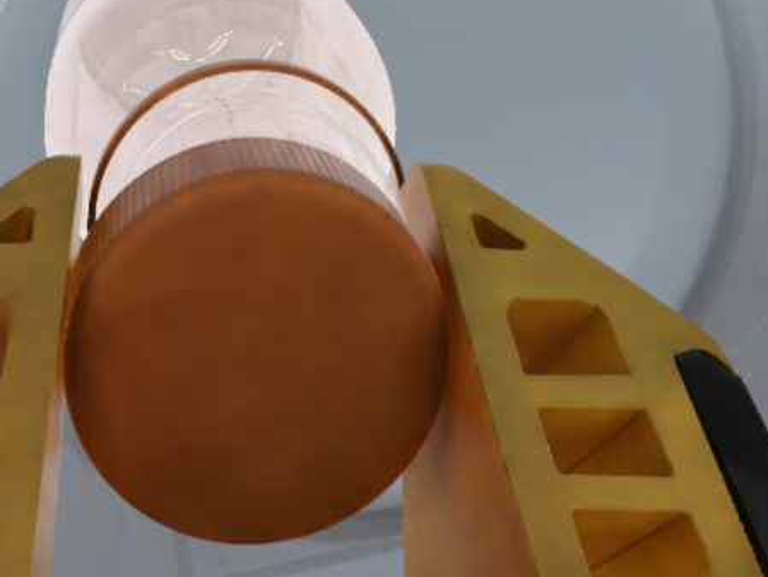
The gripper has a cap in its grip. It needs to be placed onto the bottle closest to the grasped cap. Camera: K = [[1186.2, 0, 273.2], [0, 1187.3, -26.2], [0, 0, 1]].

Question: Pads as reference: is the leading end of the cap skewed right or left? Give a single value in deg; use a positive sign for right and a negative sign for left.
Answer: 0

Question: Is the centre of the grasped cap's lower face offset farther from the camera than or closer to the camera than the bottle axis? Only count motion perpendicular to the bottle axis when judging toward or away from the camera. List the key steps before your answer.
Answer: Leading end at [248, 313], bottle at [262, 259]
Gap along the axis ≈ 3.4 mm
Pushed straight on, it lands at [245, 300]
Its miss has a component of 35.2 px farther from the camera
Scale that way ≈ 8.26 px/mm
Offset = 35.2 / 8.26 = 4.3 mm
Final answer: farther

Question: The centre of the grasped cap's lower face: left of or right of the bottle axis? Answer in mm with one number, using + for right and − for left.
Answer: -3.1
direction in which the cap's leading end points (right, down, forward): [-0.13, -0.11, 0.99]
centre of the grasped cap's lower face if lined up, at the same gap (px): [265, 270]
